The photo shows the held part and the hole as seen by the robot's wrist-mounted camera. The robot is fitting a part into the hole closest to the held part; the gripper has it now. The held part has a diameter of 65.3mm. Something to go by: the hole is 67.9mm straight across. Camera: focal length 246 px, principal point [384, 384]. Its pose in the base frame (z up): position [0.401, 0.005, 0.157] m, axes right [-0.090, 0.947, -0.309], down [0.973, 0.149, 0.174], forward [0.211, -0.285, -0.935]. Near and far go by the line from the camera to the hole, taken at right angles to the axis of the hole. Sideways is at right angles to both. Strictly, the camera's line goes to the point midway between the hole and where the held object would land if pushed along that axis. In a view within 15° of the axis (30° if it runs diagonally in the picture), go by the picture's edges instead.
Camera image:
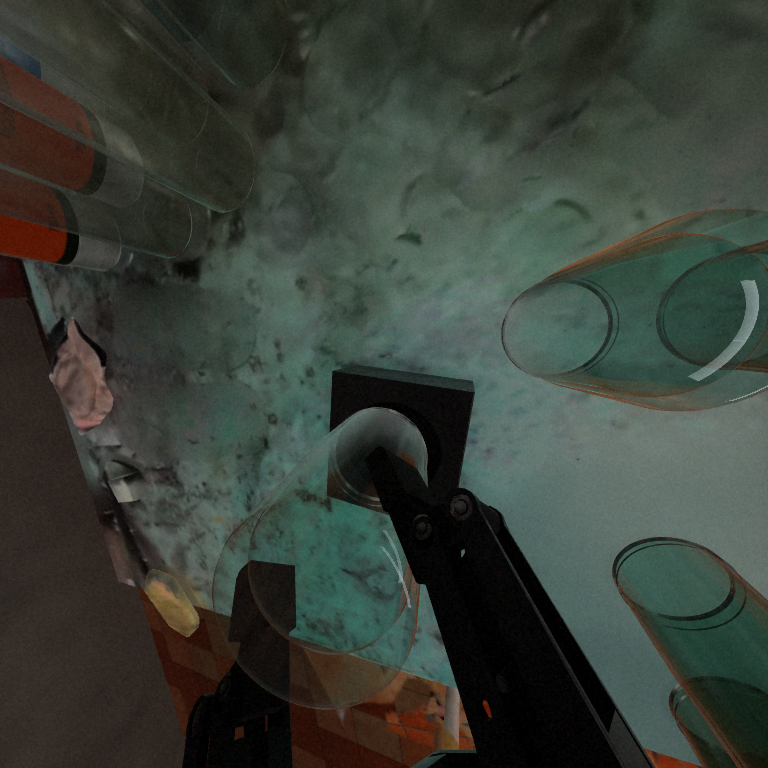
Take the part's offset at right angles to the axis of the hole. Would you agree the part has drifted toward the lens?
No
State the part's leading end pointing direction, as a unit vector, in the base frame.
[0.14, -0.16, -0.98]
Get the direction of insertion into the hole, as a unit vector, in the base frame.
[0.00, 0.00, -1.00]
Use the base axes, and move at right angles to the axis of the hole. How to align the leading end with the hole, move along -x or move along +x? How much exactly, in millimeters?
2.0 mm -x
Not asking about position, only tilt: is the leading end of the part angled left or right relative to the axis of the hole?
Left
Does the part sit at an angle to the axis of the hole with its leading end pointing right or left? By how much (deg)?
5 degrees left
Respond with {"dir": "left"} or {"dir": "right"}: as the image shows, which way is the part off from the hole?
{"dir": "left"}
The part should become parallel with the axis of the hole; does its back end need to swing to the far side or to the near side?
Far side
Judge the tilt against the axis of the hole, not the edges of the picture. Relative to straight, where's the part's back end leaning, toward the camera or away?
It's leaning toward the camera.
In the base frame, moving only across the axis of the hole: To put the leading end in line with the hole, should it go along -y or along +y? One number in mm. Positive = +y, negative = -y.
+6.7
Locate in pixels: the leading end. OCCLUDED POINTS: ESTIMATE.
[378, 454]
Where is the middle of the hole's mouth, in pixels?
[391, 448]
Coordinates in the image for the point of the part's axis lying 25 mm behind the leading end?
[371, 468]
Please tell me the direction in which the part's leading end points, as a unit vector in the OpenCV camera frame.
[0.13, -0.05, 0.99]
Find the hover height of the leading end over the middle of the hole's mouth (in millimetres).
7.5
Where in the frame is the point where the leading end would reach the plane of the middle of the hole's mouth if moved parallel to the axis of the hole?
[382, 449]
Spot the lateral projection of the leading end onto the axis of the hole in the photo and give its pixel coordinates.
[388, 453]
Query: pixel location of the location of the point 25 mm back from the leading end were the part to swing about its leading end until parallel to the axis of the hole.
[364, 472]
